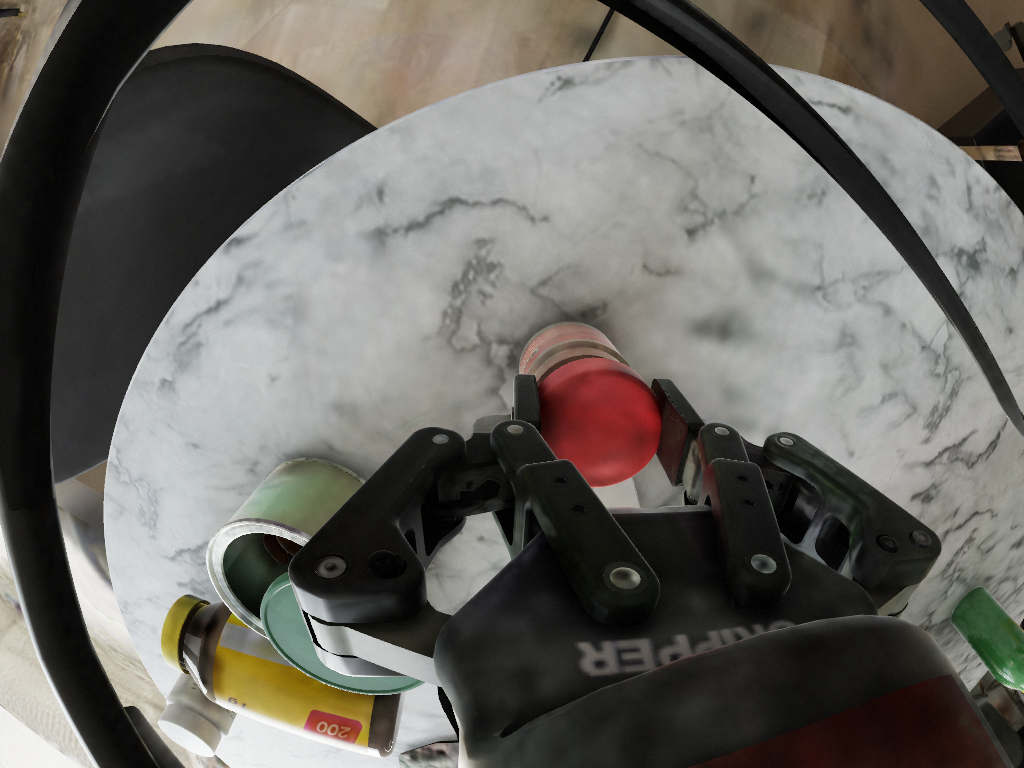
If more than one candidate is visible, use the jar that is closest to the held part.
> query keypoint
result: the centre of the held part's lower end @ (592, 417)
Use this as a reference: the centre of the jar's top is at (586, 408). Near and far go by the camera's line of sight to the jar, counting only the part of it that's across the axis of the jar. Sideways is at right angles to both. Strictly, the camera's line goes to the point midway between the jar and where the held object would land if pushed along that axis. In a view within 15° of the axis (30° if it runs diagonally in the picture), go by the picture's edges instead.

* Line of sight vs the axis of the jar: 24 degrees
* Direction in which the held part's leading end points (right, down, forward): [-0.03, -0.39, 0.92]
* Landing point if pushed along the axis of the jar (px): (588, 406)
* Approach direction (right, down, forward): [0.02, -0.33, 0.94]

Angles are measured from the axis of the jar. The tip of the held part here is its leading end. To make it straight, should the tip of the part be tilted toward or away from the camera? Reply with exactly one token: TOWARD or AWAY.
AWAY

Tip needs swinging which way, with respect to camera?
Away from the camera.

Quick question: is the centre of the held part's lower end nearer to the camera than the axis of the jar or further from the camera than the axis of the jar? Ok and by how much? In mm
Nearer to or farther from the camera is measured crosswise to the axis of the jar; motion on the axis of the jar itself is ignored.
0.6 mm nearer
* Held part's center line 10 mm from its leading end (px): (597, 431)
